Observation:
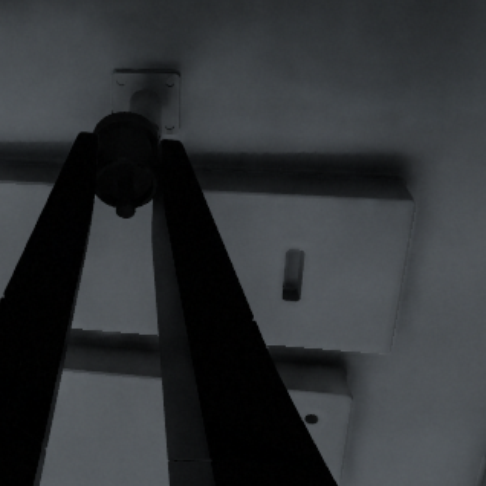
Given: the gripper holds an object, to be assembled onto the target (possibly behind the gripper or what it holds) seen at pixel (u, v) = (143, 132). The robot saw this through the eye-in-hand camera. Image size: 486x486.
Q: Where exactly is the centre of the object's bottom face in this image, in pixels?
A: [125, 137]

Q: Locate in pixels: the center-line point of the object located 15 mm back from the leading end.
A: [125, 184]

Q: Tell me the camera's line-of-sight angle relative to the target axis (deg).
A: 30°

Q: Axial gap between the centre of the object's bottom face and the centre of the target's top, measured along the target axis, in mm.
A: 7.3 mm

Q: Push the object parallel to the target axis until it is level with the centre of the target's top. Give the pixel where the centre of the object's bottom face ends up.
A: [127, 121]

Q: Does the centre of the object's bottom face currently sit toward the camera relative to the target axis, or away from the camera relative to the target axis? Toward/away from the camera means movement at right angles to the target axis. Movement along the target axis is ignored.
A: toward

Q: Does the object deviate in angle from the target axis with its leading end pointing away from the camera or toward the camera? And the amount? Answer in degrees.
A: toward, 8°

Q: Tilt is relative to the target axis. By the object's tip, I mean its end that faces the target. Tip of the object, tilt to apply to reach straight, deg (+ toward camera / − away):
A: -8°

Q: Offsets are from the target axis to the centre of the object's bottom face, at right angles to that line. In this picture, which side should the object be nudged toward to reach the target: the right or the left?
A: It should be nudged toward the right.

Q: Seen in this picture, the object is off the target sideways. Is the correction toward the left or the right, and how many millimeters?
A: Toward the right, 4.1 mm
